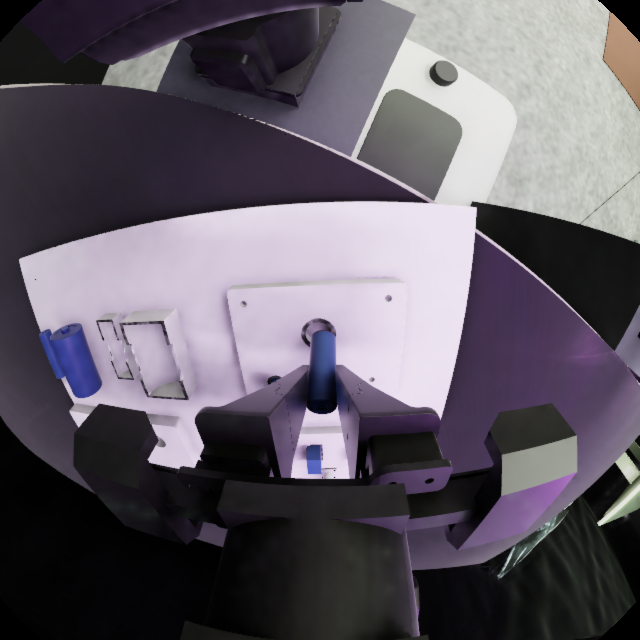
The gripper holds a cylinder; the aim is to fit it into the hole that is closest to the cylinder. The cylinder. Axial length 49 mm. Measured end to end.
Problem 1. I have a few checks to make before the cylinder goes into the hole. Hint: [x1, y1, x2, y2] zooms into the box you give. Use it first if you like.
[280, 290, 410, 420]
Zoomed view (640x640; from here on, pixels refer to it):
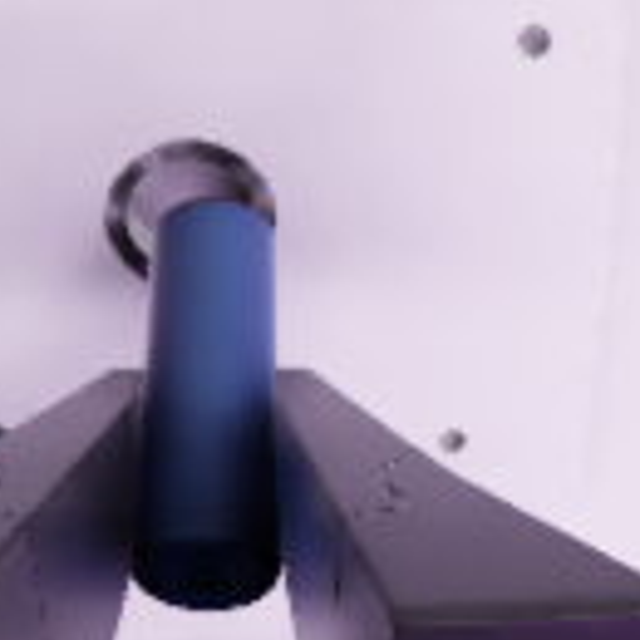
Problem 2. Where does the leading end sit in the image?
(213, 237)
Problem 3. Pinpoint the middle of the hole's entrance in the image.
(190, 217)
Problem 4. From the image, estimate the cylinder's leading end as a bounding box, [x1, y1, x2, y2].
[152, 193, 275, 277]
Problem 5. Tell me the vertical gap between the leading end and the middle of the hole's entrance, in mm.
6 mm
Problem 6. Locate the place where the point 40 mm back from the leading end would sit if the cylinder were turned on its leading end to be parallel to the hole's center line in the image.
(216, 426)
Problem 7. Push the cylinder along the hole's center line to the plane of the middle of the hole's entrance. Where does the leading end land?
(213, 215)
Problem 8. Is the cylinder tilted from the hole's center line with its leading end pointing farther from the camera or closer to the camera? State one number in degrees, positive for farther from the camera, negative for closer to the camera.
-18.1
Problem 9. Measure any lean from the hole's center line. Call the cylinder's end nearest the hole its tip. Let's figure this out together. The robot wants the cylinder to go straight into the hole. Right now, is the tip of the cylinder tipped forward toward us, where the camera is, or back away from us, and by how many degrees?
Forward toward us, 18.1 degrees.
